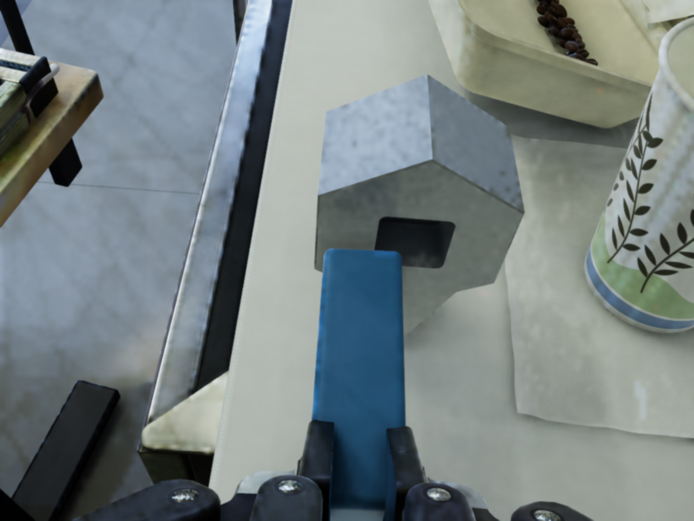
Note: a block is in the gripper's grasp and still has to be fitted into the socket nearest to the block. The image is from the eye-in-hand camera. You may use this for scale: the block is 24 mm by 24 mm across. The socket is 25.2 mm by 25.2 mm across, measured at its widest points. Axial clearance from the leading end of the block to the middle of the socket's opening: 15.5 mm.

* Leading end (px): [361, 270]
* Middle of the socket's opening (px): [412, 243]
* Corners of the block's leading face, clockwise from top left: [324, 245], [401, 248], [395, 292], [325, 290]
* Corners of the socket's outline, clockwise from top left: [380, 215], [456, 222], [442, 269], [372, 263]
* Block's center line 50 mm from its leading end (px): [357, 416]
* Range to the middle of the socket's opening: 21.5 cm
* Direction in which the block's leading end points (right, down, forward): [0.04, -0.78, 0.62]
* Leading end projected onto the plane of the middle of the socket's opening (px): [363, 233]

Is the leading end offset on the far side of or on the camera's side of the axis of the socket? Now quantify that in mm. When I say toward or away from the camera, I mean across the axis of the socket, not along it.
Camera's side, 5.1 mm

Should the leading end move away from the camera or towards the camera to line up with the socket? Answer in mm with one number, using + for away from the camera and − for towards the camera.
5.1

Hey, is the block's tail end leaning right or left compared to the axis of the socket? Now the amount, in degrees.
0 degrees

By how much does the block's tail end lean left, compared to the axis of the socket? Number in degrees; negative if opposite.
0

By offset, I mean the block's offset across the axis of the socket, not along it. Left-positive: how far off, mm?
16.8 mm

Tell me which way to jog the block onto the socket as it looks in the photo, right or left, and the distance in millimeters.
Right, 16.8 millimeters

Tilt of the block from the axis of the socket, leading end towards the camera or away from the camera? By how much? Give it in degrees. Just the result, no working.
0 degrees

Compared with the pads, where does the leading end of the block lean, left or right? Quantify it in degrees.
Left, 1 degree

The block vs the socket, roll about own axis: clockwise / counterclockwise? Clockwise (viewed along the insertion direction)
Counterclockwise
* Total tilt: 0 degrees
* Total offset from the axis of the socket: 17.5 mm
